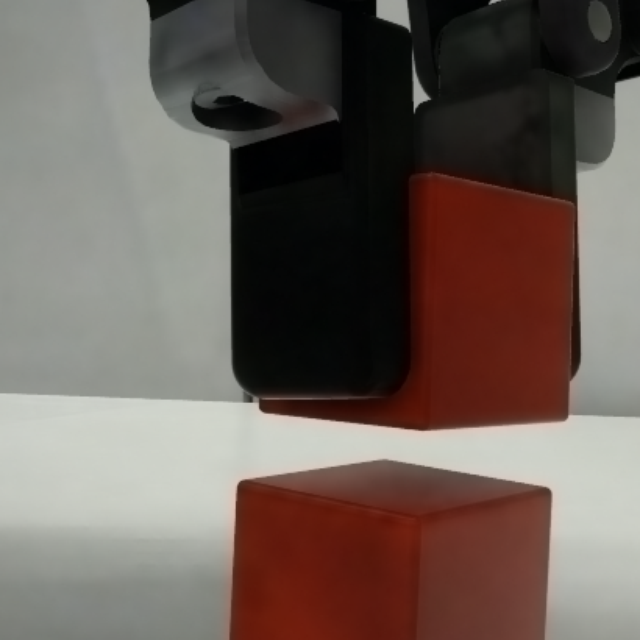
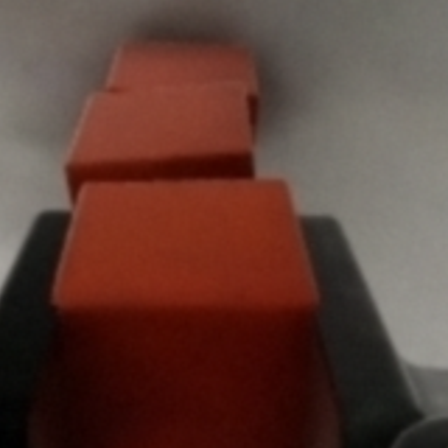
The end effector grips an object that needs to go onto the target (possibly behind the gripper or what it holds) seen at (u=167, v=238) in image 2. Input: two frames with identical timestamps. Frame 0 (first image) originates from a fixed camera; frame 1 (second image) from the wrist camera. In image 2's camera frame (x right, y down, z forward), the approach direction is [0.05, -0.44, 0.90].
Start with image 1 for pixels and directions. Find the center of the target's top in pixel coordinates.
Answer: (397, 483)

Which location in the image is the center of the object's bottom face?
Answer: (415, 417)

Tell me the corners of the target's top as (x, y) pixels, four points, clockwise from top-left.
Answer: (232, 479), (383, 457), (556, 486), (416, 518)

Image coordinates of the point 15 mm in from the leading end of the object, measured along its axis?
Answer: (419, 286)

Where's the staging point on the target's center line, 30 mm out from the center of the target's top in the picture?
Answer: (411, 214)

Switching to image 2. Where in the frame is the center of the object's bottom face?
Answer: (187, 265)

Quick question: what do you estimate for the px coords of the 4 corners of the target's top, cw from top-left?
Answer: (61, 165), (254, 150), (264, 306), (91, 316)

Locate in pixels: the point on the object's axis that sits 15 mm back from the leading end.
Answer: (186, 340)

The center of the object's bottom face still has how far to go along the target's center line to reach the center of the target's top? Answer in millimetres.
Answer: 7.1 mm

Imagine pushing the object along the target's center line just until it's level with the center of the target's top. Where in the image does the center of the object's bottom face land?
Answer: (188, 235)

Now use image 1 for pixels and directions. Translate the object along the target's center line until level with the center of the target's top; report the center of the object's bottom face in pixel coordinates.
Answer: (412, 479)

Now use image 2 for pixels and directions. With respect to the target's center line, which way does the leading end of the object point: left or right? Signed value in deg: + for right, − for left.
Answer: -1

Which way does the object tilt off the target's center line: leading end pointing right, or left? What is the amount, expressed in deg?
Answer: 1 degree left

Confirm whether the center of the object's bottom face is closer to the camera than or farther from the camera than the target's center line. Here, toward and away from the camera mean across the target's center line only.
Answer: closer

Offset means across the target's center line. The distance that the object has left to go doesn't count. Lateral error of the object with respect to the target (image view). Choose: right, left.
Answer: Right

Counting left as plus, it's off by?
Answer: -2.9 mm

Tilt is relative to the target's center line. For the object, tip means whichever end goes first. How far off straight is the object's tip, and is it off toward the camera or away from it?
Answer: 2°, away from the camera

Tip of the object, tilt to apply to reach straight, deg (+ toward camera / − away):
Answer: 2°

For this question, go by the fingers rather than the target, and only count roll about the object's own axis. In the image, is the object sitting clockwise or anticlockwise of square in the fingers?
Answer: anticlockwise

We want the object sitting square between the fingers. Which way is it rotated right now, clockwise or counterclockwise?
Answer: Right now it's rotated counterclockwise, by 2°.

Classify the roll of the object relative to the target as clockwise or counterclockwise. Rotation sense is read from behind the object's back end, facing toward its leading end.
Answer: clockwise

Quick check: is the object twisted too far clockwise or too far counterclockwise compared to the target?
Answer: clockwise
